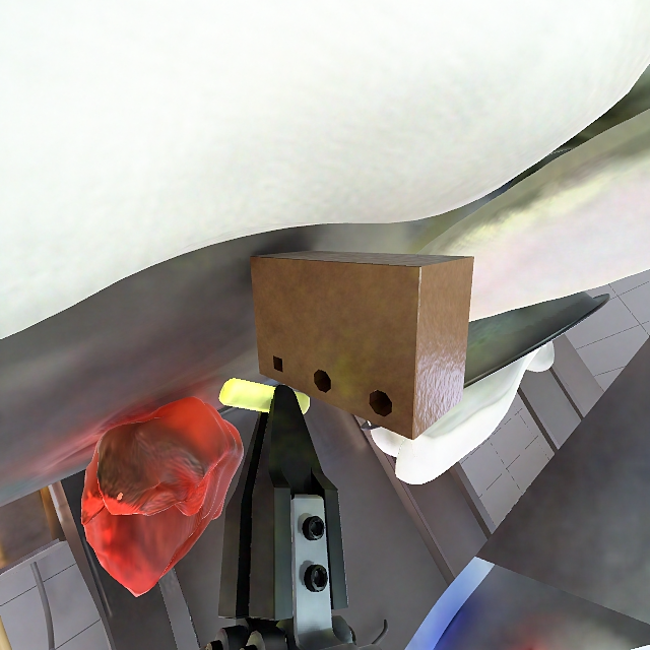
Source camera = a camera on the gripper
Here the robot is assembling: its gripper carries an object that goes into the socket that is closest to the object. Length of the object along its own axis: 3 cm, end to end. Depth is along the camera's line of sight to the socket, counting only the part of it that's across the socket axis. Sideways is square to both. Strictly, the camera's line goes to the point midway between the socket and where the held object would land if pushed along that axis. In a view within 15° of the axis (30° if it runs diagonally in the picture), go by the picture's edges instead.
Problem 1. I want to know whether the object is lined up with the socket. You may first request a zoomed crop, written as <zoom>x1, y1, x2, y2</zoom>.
<zoom>240, 350, 390, 500</zoom>
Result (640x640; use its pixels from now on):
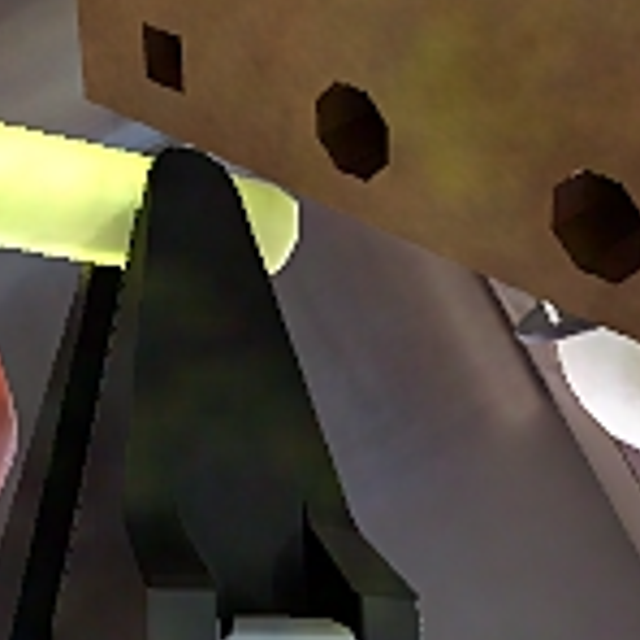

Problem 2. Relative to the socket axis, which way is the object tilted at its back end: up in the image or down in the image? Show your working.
Leading end at (278, 235)
20 mm back along its center line: (57, 191)
If it were straight, that would be at (81, 334)
The difference has a component of 140.2 px up in the image
At about 13.43 px/mm, that's 140.2 / 13.43 = 10.4 mm
Its back end leans asin(10.4 / 20) = 31° that way, so its leading end points down in the image
Final answer: up

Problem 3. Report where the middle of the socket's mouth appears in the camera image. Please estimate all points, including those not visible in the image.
(351, 131)

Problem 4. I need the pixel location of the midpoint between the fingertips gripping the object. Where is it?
(166, 150)

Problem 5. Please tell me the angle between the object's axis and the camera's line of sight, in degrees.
60 degrees

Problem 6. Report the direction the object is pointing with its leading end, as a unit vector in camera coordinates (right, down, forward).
[0.82, 0.28, 0.50]

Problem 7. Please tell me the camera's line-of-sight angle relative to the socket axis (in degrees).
50 degrees

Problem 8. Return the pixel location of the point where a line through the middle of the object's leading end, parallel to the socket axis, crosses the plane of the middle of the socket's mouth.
(372, 187)
